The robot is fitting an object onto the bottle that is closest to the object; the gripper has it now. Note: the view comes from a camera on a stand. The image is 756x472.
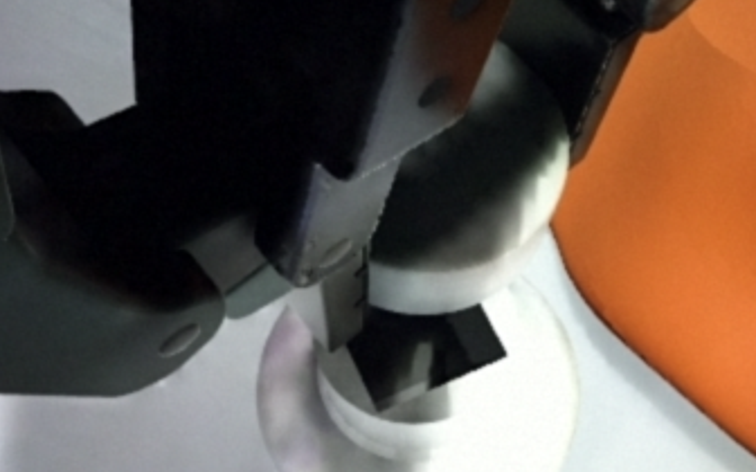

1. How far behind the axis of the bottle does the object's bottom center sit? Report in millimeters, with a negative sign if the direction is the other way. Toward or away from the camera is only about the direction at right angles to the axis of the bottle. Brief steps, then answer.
Bottom at [420, 192], bottle at [415, 326]
Gap along the axis ≈ 7.0 mm
Pushed straight on, it lands at [421, 216]
Its miss has a component of 109.2 px away from the viewer
Scale that way ≈ 5.8 px/mm
Offset = 109.2 / 5.8 = 18.8 mm
So: 18.8

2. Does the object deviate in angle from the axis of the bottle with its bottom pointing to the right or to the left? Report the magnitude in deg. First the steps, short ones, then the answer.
Bottom at [420, 192]
10 mm back along its center line: [424, 158]
If it were straight, that would be at [419, 153]
The difference has a component of 5.2 px to the right
At about 7.14 px/mm, that's 5.2 / 7.14 = 0.7 mm
Its top leans asin(0.7 / 10) = 4° that way, so its bottom points to the left
So: left, 4 degrees

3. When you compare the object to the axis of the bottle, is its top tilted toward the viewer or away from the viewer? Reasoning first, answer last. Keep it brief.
If it were straight, the object would be seen about 32° from end-on
It's seen about 28° from end-on
Its top leans 32 - 28 = 4° toward the viewer, so its bottom points away from the viewer
So: toward
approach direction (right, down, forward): [-0.01, 0.40, 0.92]
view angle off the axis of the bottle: 24 degrees
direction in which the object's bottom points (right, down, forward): [-0.09, 0.32, 0.94]
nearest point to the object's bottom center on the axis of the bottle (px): [414, 305]
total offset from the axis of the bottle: 18.9 mm
